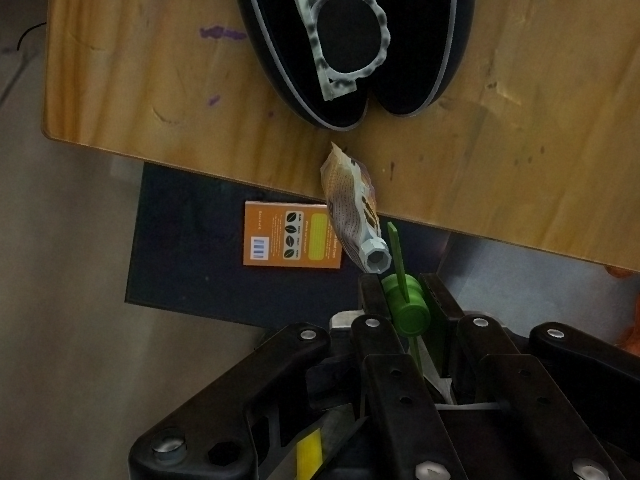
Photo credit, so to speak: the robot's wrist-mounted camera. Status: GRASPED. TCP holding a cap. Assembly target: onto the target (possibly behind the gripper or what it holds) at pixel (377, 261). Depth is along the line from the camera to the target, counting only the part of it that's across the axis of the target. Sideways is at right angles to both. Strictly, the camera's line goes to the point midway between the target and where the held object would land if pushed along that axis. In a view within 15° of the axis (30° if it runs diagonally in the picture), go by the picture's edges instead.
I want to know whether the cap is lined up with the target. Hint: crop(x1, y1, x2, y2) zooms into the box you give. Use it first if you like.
crop(330, 210, 460, 340)
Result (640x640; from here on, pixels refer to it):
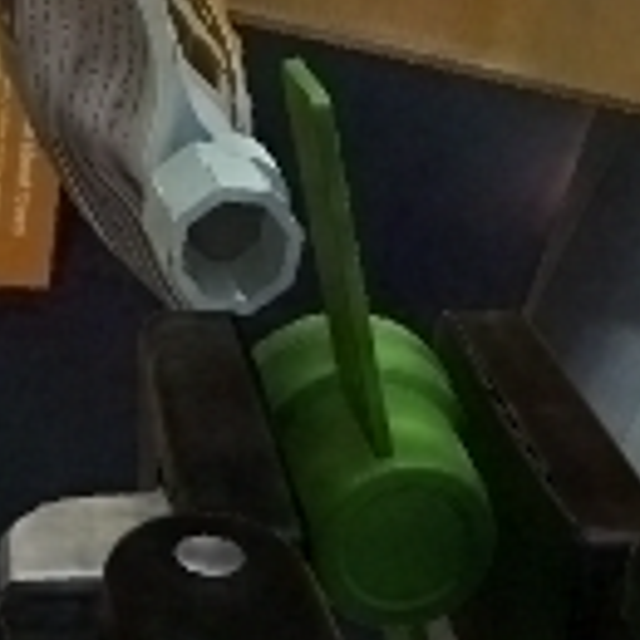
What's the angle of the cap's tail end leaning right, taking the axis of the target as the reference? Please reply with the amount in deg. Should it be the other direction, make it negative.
0
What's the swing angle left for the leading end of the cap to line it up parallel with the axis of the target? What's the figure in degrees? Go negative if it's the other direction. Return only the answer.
0
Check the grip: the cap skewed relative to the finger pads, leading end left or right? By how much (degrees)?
Left, 5°
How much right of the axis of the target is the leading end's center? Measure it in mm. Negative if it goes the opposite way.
0.1
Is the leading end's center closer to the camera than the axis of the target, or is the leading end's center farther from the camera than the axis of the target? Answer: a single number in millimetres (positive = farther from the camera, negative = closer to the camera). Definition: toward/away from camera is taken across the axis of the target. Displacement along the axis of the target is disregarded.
3.0
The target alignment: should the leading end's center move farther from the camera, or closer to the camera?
Closer
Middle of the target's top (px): x=234, y=251
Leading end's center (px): x=331, y=418
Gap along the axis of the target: 28.3 mm
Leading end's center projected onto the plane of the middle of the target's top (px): x=251, y=278
